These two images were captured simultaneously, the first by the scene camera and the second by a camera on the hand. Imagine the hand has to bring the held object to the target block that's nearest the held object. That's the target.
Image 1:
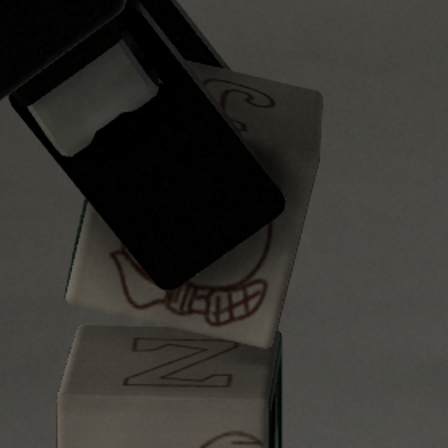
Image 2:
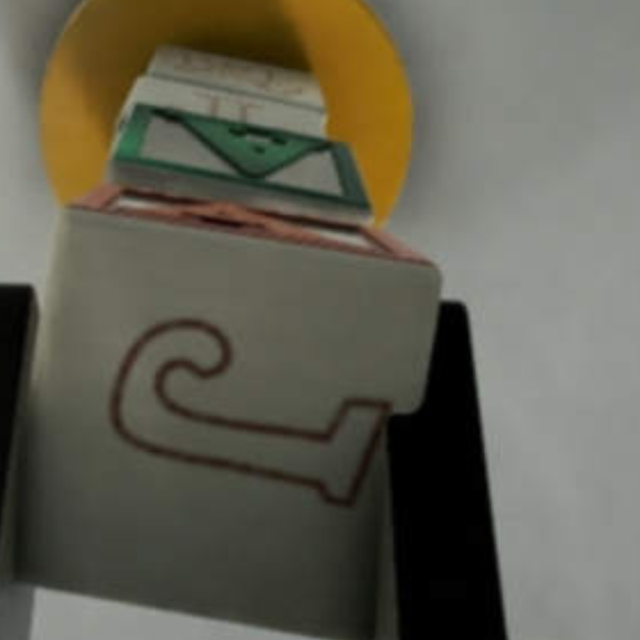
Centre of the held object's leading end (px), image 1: [172, 292]
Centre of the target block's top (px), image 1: [170, 360]
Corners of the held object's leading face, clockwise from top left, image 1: [75, 234], [277, 281], [272, 353], [62, 305]
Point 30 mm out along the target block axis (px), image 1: [169, 162]
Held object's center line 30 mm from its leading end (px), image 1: [218, 99]
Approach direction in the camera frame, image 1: [-0.01, 0.94, 0.35]
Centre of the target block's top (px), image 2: [214, 311]
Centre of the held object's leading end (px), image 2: [216, 348]
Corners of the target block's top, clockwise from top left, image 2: [105, 156], [379, 210], [318, 457], [61, 405]
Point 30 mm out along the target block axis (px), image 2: [205, 446]
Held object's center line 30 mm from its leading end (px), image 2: [218, 428]
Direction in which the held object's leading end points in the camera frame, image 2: [0.06, -0.04, 1.00]
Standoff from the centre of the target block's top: 10 mm
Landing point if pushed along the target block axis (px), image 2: [218, 309]
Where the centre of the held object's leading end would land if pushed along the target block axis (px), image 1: [172, 361]

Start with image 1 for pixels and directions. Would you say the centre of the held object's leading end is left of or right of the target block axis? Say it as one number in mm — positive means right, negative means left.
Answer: 0

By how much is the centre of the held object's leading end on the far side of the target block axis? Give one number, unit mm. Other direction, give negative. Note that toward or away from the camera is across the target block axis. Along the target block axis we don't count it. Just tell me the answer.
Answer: 0

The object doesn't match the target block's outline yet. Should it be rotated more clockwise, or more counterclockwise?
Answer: It should be rotated more clockwise.

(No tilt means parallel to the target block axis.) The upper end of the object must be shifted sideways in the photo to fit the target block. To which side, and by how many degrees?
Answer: Left, 13°

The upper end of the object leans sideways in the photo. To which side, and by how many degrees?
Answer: Right, 13°

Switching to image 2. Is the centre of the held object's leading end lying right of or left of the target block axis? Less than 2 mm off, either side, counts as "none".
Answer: none
